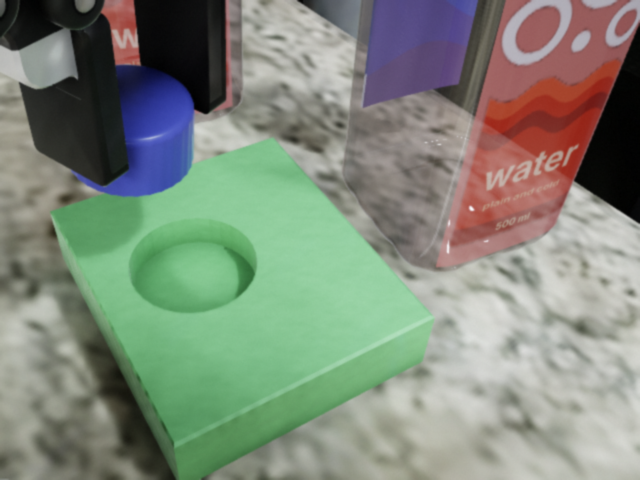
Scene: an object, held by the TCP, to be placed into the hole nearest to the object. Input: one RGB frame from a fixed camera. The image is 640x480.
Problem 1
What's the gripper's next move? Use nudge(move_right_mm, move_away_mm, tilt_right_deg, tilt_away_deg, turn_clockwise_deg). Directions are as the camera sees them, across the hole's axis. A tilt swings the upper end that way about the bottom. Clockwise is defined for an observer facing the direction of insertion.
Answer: nudge(12.2, -11.9, -6, 3, 0)
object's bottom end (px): (130, 153)
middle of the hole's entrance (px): (193, 262)
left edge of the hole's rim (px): (128, 271)
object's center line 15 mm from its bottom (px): (129, 105)
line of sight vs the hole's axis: 42°
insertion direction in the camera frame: [-0.06, 0.69, 0.72]
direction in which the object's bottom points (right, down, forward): [-0.17, 0.66, 0.73]
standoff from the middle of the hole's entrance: 30.5 mm
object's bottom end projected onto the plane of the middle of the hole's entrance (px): (144, 237)
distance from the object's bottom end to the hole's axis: 17.0 mm
